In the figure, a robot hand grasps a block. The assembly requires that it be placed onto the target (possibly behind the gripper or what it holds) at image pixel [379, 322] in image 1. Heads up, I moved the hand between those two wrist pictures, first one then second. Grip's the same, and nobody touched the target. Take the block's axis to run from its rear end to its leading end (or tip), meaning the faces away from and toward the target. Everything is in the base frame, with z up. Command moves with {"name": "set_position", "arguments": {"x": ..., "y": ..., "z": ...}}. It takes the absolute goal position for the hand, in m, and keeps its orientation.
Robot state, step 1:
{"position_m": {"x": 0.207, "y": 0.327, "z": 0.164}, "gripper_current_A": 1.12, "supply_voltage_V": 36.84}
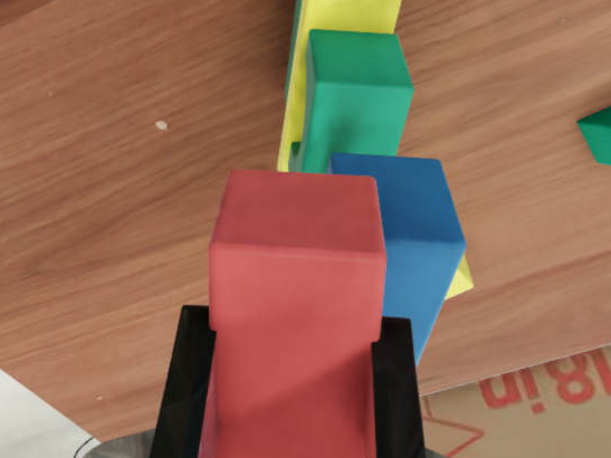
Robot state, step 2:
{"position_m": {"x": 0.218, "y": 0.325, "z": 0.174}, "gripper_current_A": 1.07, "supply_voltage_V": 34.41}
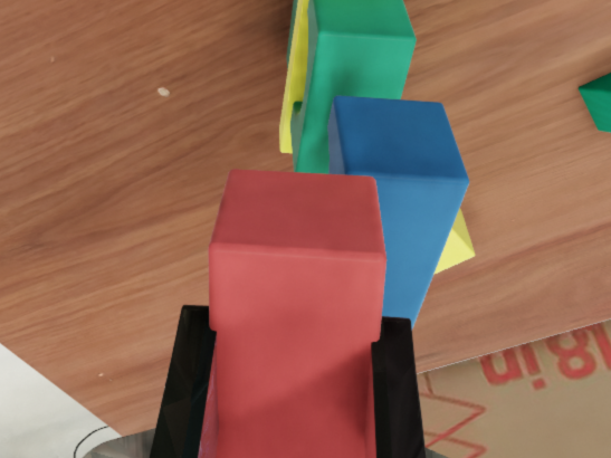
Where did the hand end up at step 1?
{"x": 0.207, "y": 0.327, "z": 0.164}
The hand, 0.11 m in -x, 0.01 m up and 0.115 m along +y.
{"name": "set_position", "arguments": {"x": 0.108, "y": 0.440, "z": 0.184}}
